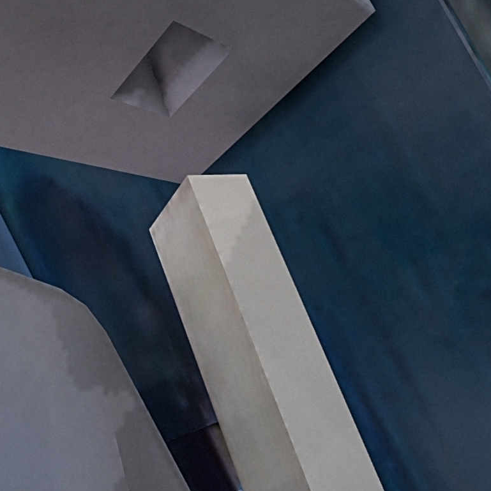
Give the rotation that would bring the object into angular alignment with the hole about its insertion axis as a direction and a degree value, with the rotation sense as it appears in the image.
clockwise 15 deg
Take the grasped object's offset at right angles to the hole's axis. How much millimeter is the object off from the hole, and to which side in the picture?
5.0 mm to the left
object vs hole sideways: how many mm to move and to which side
5.0 mm, right
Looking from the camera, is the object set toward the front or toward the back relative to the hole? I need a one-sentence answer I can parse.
It is set toward the back.
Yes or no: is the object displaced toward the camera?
No
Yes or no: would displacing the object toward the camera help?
Yes
